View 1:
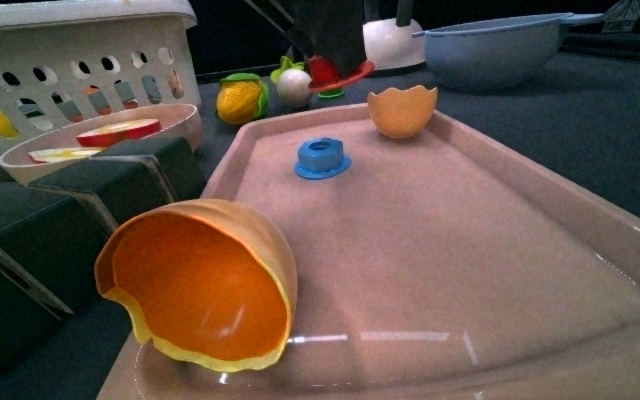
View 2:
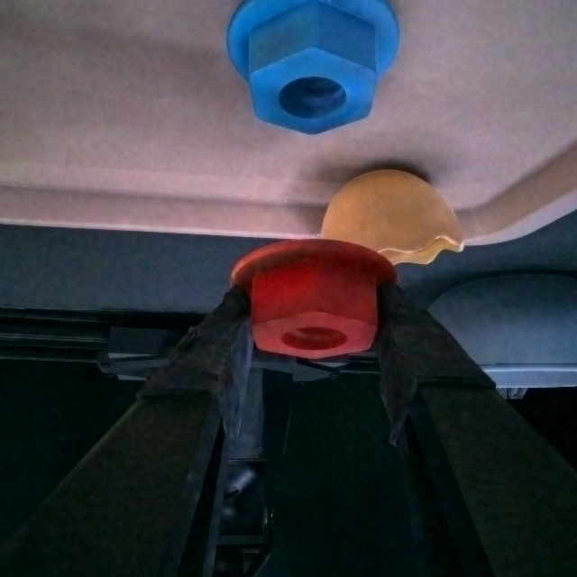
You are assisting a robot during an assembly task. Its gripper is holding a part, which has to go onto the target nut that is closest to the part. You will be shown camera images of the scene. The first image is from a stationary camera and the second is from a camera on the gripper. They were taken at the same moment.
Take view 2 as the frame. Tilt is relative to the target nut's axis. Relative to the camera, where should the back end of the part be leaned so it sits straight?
Away from the camera

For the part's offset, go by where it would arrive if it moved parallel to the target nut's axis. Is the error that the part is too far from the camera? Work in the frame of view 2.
Yes
